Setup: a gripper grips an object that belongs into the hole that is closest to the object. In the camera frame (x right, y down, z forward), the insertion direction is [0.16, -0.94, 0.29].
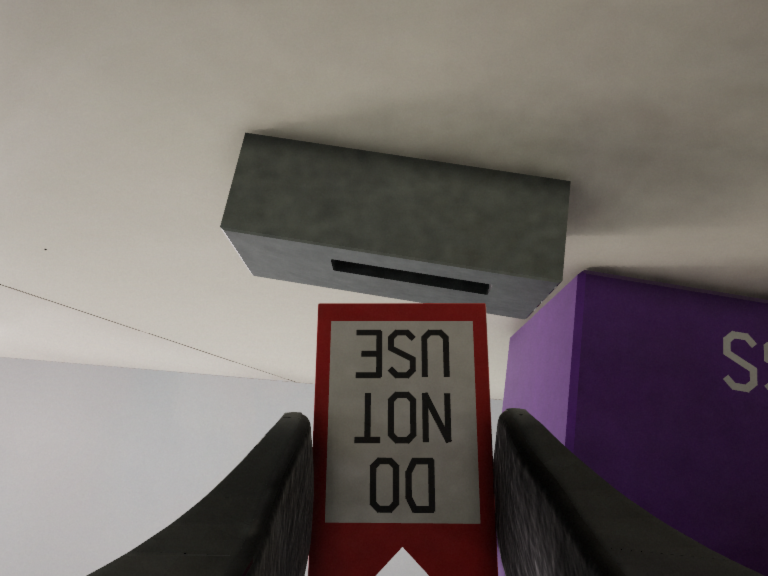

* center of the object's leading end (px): (401, 305)
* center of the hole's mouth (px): (410, 277)
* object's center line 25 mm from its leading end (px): (402, 423)
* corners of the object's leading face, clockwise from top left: (317, 302), (486, 302), (482, 308), (320, 308)
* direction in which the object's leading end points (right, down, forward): [0.01, -0.96, 0.28]
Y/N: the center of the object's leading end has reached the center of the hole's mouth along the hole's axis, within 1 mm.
no
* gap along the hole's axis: 11.5 mm
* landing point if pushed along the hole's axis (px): (409, 256)
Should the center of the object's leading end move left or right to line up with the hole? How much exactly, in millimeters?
1.0 mm right
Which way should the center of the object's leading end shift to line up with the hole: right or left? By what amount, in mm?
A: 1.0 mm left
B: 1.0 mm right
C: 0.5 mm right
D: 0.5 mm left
B
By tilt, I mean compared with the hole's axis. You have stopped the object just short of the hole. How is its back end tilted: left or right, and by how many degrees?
Right, 9°
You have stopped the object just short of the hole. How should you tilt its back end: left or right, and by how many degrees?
Left, 9°
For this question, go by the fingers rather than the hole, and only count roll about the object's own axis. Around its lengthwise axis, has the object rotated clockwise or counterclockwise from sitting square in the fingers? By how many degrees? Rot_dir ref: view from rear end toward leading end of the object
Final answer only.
1 deg counterclockwise
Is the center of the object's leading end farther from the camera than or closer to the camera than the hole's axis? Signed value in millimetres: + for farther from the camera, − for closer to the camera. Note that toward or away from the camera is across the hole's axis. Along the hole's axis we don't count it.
-14.4
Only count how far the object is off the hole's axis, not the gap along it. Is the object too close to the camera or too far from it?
Too close
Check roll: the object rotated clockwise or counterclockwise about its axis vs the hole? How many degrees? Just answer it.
2 deg counterclockwise
